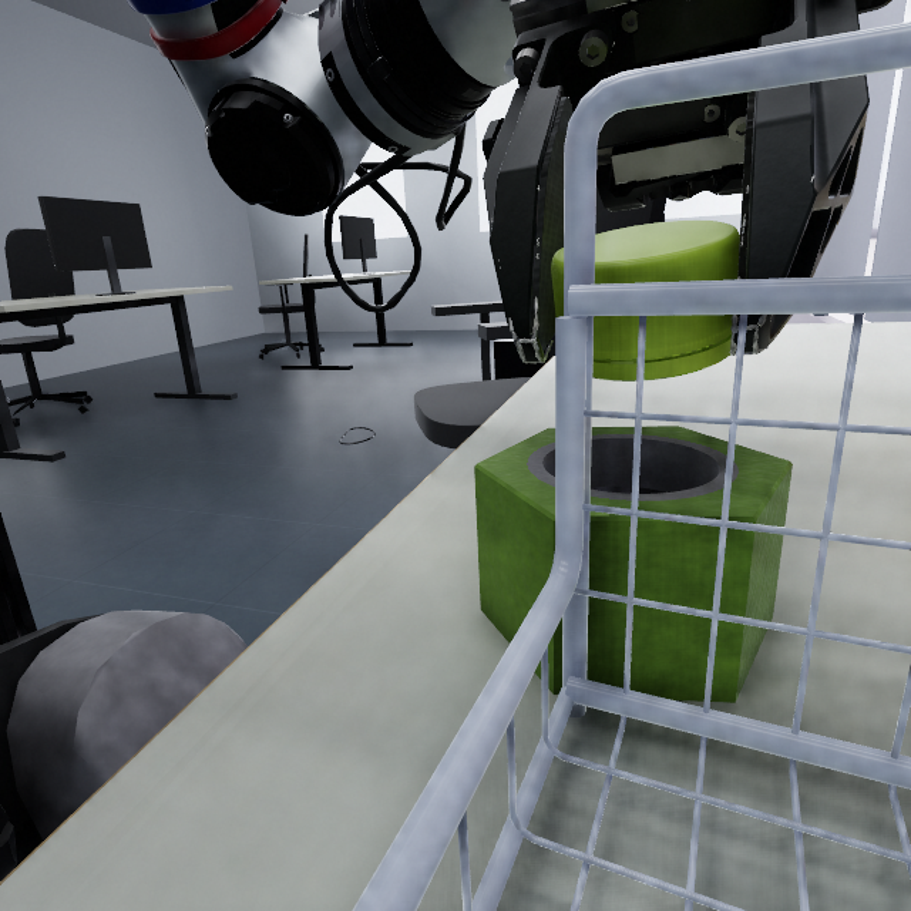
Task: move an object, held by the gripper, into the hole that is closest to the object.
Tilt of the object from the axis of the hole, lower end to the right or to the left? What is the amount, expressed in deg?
Right, 5 degrees

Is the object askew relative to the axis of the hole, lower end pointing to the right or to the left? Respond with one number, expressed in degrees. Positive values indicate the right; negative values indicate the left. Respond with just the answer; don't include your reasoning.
5

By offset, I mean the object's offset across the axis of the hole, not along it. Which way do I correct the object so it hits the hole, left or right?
left

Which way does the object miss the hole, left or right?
right

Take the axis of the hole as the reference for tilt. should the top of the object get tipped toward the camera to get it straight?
no

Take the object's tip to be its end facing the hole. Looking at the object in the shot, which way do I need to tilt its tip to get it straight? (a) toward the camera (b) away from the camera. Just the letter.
a
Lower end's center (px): [646, 348]
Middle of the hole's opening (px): [628, 462]
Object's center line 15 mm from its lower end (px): [641, 260]
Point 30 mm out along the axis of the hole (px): [634, 296]
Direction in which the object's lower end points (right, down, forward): [0.19, 0.87, 0.46]
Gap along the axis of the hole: 21.3 mm
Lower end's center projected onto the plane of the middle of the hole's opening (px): [640, 464]
